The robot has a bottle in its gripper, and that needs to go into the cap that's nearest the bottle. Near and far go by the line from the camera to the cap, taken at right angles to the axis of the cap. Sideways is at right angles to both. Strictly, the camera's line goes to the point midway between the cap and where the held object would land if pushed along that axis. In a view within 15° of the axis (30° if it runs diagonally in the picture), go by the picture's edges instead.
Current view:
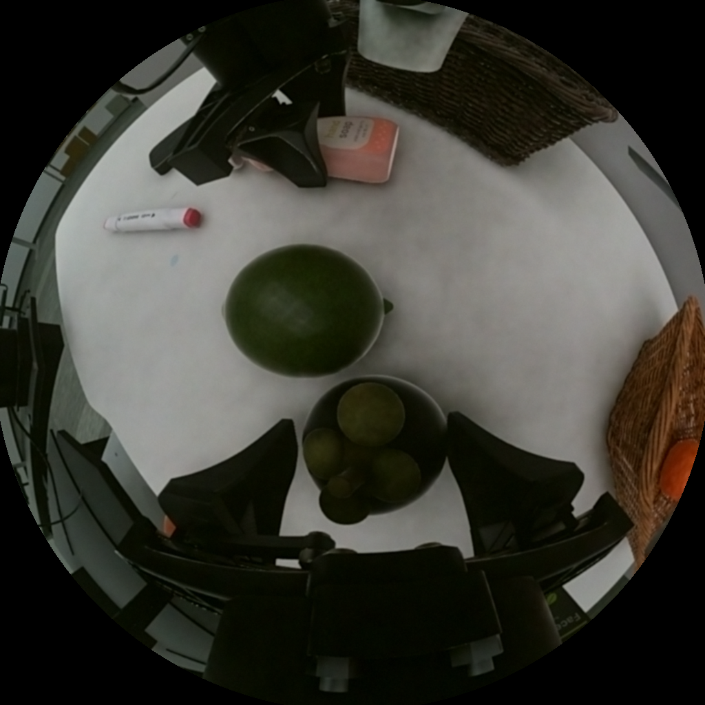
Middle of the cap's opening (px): (236, 151)
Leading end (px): (246, 148)
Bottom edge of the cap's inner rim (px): (239, 165)
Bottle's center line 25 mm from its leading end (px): (275, 146)
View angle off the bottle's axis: 57°
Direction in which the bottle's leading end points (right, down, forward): [-0.97, -0.22, 0.05]
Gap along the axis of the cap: 7 mm
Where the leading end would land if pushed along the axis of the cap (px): (238, 151)
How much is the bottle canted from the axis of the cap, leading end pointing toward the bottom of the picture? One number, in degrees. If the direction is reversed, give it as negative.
-8
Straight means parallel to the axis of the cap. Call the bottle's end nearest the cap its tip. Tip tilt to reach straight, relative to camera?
12° toward the camera.
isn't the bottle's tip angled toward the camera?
no
